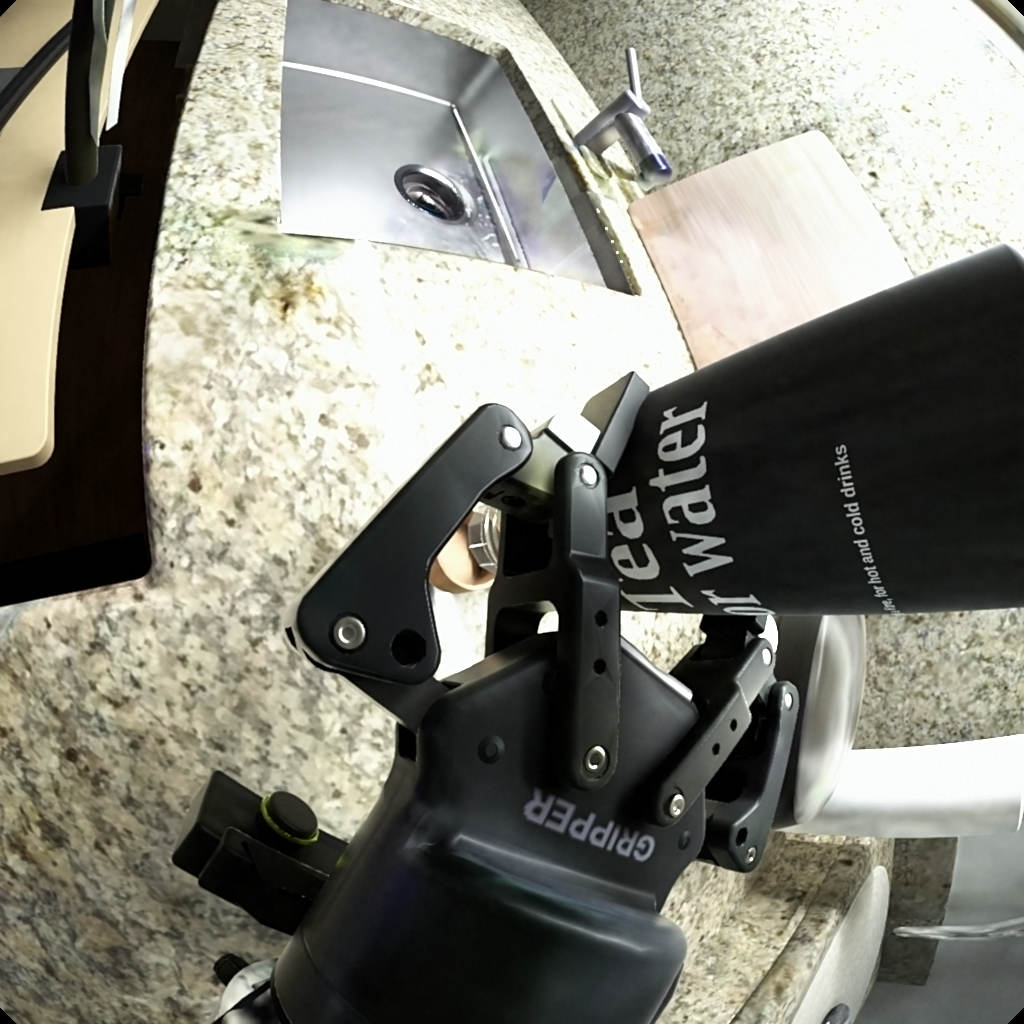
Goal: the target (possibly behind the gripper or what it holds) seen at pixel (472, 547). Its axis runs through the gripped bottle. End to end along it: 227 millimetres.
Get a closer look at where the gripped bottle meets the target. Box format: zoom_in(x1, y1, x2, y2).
zoom_in(360, 340, 830, 810)
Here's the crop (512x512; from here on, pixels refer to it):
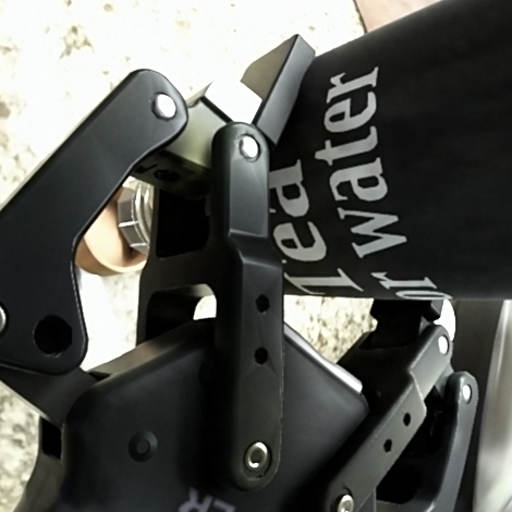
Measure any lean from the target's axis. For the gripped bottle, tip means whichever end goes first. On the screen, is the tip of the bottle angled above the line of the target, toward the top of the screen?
Yes
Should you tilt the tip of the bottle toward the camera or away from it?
toward
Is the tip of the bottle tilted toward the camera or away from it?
away
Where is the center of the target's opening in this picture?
(122, 226)
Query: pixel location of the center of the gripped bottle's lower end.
(157, 213)
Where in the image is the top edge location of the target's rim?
(109, 186)
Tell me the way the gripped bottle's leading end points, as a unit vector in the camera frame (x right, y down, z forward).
[-0.47, 0.13, 0.87]
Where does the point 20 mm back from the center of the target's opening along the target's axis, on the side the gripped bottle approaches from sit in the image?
(145, 218)
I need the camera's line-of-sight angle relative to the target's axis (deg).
34°
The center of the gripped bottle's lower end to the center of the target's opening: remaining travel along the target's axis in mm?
30 mm
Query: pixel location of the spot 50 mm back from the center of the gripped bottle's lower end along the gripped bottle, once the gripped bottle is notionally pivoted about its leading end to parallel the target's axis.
(232, 186)
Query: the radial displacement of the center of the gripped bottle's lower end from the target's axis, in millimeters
1 mm
